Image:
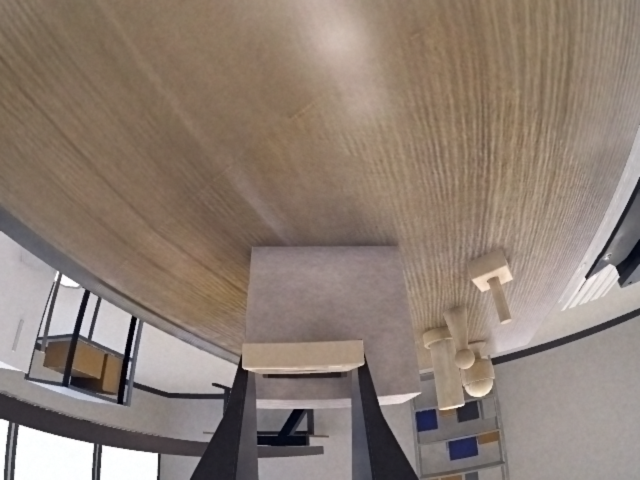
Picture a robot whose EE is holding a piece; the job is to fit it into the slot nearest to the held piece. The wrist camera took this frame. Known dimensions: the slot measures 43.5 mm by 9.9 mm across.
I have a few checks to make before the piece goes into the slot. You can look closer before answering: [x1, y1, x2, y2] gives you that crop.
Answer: [230, 280, 380, 430]
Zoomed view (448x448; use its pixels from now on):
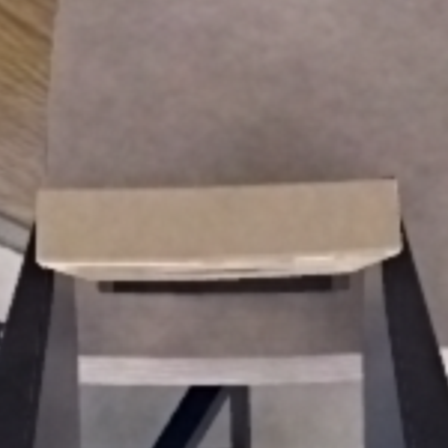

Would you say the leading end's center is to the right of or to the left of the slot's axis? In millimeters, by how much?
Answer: Left, 0.5 mm
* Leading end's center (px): (220, 250)
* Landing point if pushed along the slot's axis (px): (220, 269)

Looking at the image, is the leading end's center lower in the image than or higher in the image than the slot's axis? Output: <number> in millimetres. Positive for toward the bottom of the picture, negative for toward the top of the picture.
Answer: 0.5

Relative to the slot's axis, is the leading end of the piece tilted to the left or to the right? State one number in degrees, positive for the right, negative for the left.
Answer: 0
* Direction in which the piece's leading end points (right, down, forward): [-0.05, 0.43, 0.90]

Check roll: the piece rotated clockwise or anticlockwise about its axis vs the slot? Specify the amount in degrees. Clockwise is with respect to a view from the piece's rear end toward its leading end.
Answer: Anticlockwise, 1°
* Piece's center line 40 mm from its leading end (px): (221, 228)
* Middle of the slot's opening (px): (223, 266)

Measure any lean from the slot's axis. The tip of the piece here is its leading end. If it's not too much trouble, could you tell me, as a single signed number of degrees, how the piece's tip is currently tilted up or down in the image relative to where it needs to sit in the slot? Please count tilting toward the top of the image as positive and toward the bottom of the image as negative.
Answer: +10°

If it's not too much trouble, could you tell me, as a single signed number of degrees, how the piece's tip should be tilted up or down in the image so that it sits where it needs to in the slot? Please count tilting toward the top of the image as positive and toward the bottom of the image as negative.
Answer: -10°
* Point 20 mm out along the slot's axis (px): (223, 237)
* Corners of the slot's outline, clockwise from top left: (98, 238), (347, 236), (350, 290), (96, 293)
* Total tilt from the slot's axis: 10°
